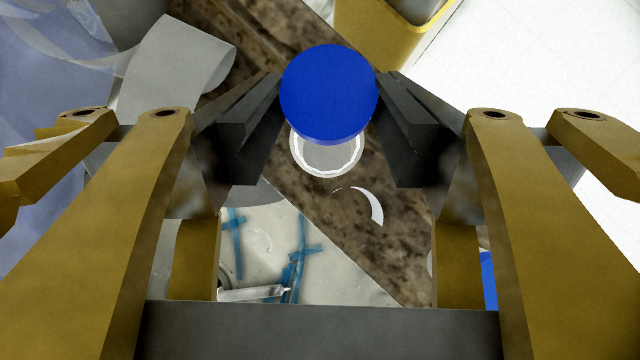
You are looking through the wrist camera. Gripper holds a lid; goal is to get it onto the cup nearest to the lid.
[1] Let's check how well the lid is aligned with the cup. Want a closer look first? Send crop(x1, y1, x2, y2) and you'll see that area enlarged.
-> crop(230, 10, 410, 190)
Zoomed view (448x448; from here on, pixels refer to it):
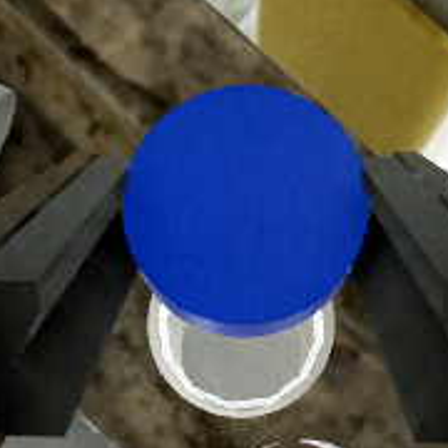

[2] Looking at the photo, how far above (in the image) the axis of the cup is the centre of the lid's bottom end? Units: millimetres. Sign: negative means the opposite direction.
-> 16.2

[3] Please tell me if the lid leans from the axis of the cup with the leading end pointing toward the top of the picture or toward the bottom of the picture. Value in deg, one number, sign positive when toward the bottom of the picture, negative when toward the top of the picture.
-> 4

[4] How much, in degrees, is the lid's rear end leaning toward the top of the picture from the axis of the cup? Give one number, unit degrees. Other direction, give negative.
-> 4
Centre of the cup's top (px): (240, 325)
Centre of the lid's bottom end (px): (244, 224)
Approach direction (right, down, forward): [0.02, 0.00, 1.00]
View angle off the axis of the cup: 9°

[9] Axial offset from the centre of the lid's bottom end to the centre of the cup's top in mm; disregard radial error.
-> Hard to tell when looking along the axis: probably 10 to 26 mm. A side view would settle it.
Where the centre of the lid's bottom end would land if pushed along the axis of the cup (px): (243, 256)
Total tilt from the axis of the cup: 4°
